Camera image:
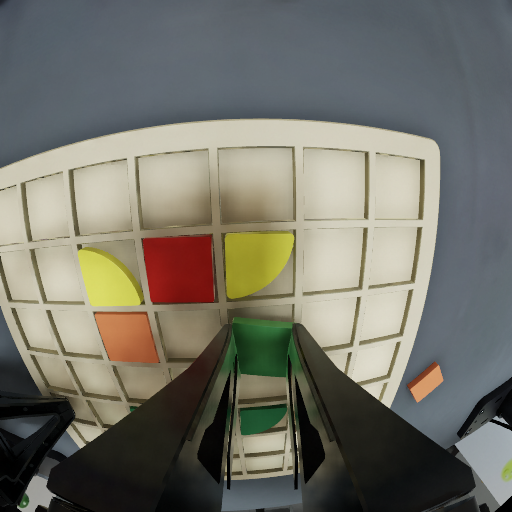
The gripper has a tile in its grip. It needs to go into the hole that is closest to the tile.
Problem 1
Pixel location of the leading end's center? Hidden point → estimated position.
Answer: (262, 345)
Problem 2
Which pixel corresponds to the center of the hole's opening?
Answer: (262, 334)
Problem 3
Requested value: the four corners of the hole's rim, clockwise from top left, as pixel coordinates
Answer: (227, 308), (294, 303), (292, 356), (232, 361)
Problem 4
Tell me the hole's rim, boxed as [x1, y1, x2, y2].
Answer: [227, 303, 294, 361]
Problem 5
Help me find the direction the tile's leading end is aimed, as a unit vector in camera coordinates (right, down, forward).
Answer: [0.02, -0.26, 0.96]
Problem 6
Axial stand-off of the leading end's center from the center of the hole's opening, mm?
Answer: 3.3 mm
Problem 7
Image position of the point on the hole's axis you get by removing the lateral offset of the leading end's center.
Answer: (263, 339)
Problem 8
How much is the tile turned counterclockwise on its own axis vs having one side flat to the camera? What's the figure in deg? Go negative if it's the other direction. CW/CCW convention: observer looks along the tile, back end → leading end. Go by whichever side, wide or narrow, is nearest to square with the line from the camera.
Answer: -7.0
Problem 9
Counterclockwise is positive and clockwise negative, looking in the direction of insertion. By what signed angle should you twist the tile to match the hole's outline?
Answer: +8.0°
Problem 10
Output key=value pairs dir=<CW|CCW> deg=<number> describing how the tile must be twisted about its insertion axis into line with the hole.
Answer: dir=CCW deg=8.0
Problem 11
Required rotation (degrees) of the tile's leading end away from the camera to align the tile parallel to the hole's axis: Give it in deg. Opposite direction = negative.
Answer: -1.9
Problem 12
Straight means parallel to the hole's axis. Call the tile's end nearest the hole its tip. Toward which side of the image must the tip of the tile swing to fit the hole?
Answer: Left
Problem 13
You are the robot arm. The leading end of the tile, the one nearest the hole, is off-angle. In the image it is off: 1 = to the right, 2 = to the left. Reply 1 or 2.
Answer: 1
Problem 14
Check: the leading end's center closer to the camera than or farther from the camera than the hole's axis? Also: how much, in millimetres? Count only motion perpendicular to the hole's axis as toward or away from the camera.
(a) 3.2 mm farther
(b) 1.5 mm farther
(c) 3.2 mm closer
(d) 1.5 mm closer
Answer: a
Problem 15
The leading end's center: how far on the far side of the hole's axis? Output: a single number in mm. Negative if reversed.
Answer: 3.2
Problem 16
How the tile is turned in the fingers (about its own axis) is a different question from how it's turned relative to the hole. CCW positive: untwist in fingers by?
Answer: +7.4°
